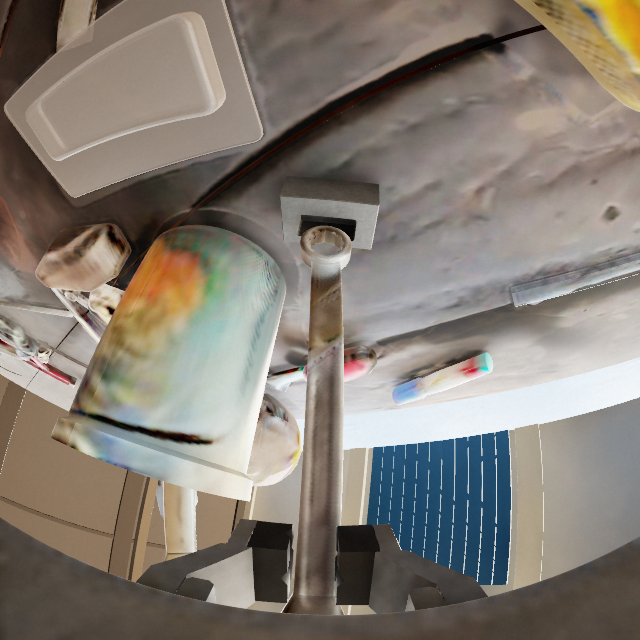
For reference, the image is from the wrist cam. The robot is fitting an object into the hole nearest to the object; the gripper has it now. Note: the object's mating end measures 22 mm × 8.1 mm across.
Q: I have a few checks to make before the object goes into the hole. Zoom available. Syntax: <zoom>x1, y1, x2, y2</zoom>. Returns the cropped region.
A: <zoom>200, 190, 420, 410</zoom>
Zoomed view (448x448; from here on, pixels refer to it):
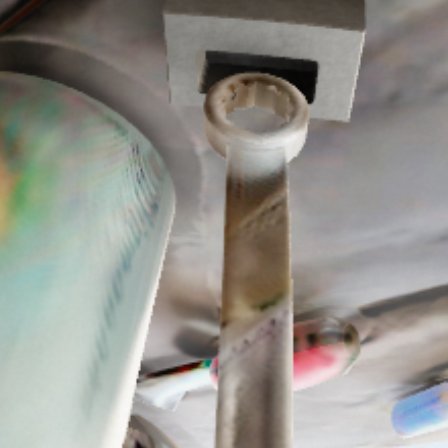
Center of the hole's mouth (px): (256, 77)
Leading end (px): (255, 84)
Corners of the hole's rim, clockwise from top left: (195, 49), (319, 61), (313, 105), (197, 93)
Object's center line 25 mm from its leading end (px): (252, 167)
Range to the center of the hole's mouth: 15.2 cm
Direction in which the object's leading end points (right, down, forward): [0.03, -0.84, 0.54]
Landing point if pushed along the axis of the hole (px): (256, 75)

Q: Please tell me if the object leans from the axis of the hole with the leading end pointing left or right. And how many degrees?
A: 5 deg left

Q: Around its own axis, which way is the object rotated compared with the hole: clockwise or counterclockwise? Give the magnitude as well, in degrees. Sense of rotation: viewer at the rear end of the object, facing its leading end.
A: 1 deg clockwise
